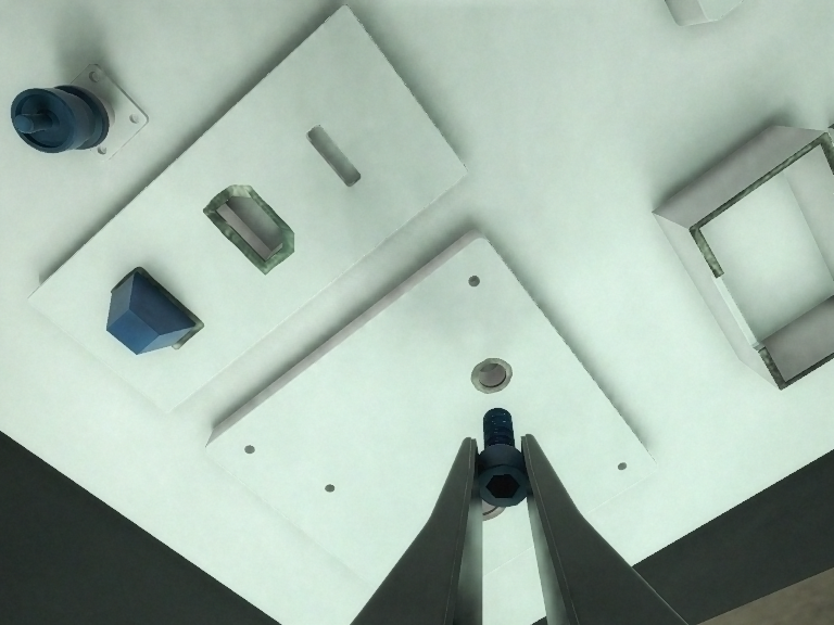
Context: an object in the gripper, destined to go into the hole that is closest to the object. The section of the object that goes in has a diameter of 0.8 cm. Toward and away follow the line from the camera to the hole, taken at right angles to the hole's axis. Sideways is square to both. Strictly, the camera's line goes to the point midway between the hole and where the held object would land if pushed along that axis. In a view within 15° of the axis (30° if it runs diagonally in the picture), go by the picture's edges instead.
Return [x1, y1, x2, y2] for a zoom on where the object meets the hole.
[420, 310, 610, 500]
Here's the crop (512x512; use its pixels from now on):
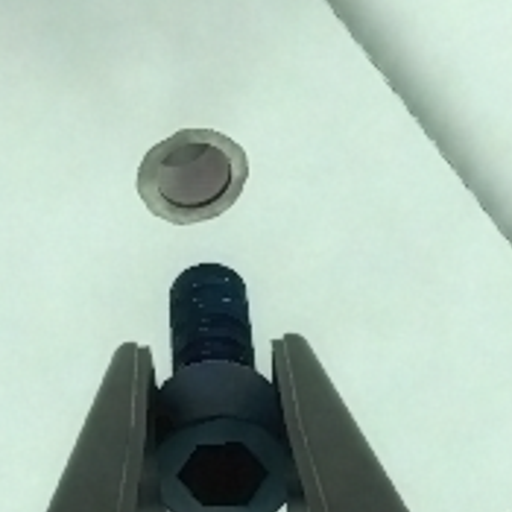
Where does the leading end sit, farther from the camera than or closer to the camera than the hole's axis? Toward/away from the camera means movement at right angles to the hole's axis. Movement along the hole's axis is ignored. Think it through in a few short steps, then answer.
Leading end at (207, 293), hole at (194, 176)
Gap along the axis ≈ 20.1 mm
Pushed straight in, it lands at (170, 193)
Its miss has a component of 7.8 px farther from the camera
Scale that way ≈ 7.27 px/mm
Offset = 7.8 / 7.27 = 1.1 mm
Answer: Farther
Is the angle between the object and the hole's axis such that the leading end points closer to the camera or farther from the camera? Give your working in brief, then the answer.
Leading end at (207, 293)
20 mm back along its center line: (217, 414)
If it were straight, that would be at (255, 420)
The difference has a component of 16.4 px closer to the camera
At about 8.59 px/mm, that's 16.4 / 8.59 = 1.9 mm
Its back end leans asin(1.9 / 20) = 5° that way, so its leading end points farther from the camera
Answer: Farther
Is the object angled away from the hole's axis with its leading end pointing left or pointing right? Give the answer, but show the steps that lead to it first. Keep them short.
Leading end at (207, 293)
20 mm back along its center line: (217, 414)
If it were straight, that would be at (255, 420)
The difference has a component of 33.5 px left
At about 10.96 px/mm, that's 33.5 / 10.96 = 3.1 mm
Its back end leans asin(3.1 / 20) = 9° that way, so its leading end points right
Answer: Right
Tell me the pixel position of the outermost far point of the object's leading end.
(219, 325)
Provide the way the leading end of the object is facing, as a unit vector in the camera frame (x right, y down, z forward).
[0.10, -0.37, 0.93]
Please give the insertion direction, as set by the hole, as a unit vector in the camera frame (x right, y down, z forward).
[-0.08, -0.40, 0.91]
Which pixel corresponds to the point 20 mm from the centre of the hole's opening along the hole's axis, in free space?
(234, 273)
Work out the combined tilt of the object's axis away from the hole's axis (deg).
10
